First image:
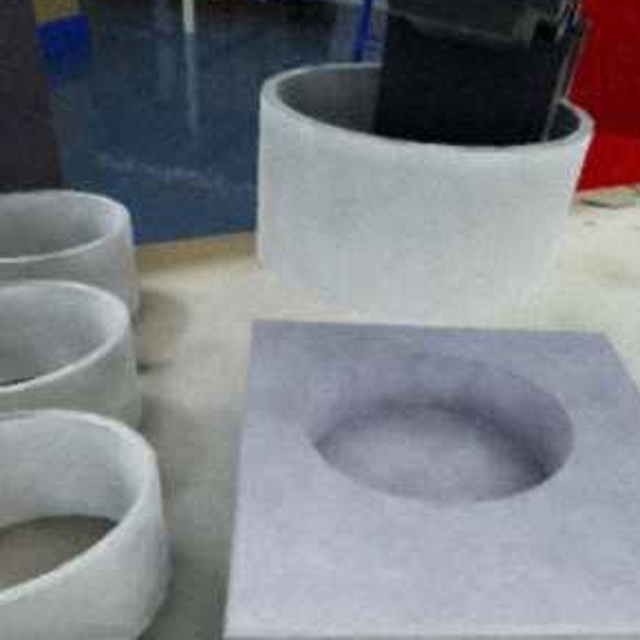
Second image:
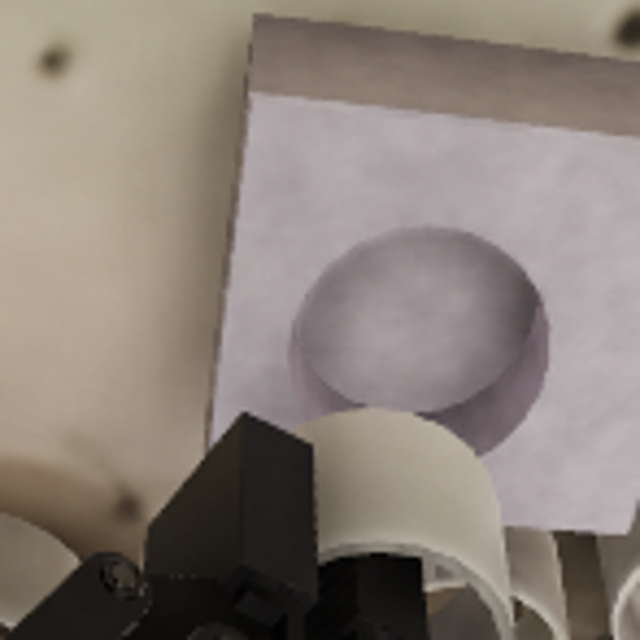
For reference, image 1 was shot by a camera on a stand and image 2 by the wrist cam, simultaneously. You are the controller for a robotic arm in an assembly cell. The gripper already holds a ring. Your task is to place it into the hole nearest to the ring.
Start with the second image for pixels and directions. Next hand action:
Shift the ring 6.7 mm to the right and 5.5 mm toward the viewer. Then slide it straight in.
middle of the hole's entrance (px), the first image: (439, 418)
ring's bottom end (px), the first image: (404, 256)
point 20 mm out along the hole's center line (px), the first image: (468, 286)
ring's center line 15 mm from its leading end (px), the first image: (425, 129)
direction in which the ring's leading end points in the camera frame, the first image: [-0.10, 0.79, 0.61]
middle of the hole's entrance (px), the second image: (419, 359)
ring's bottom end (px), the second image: (365, 533)
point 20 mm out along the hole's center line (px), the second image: (429, 488)
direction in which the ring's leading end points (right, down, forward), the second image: [-0.03, -0.59, 0.81]
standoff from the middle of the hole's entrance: 20.4 mm
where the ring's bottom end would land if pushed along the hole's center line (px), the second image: (361, 400)
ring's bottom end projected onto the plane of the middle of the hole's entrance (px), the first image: (384, 390)

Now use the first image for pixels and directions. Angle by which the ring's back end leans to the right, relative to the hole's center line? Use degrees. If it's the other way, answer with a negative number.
1
